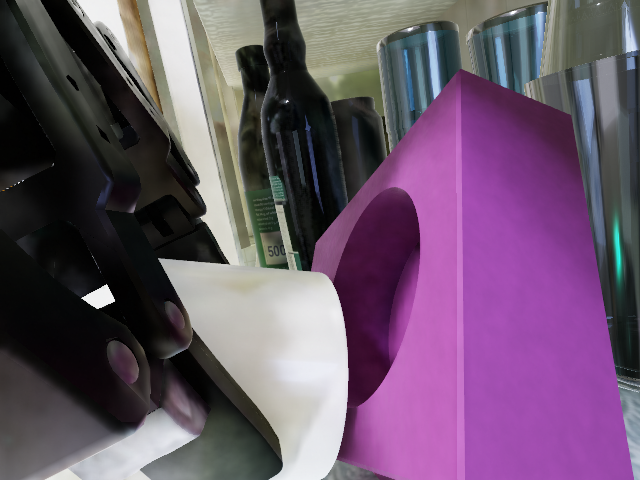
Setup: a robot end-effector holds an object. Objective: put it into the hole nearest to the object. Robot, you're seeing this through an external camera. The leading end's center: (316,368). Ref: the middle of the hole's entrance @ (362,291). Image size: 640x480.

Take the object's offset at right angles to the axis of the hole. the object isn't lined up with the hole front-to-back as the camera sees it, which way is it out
back, away from the camera

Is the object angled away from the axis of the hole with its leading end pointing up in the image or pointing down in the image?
up

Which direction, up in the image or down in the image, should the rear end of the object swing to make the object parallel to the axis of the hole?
up

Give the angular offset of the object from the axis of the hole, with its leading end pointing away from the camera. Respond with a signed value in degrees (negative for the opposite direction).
1.0

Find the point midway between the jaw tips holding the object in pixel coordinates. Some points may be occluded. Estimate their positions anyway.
(241,390)

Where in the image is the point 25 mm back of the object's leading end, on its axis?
(230,366)

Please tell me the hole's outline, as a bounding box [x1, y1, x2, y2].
[324, 187, 420, 407]

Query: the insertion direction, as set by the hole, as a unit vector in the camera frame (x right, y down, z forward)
[0.94, 0.26, 0.22]

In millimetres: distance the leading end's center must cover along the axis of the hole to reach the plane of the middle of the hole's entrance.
4 mm

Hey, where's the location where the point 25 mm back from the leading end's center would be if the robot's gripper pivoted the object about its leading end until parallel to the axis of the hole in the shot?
(233,351)

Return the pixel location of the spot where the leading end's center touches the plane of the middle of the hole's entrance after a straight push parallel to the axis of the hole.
(330,371)

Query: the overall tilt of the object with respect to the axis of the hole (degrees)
9.7°

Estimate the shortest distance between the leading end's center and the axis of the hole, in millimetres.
28 mm
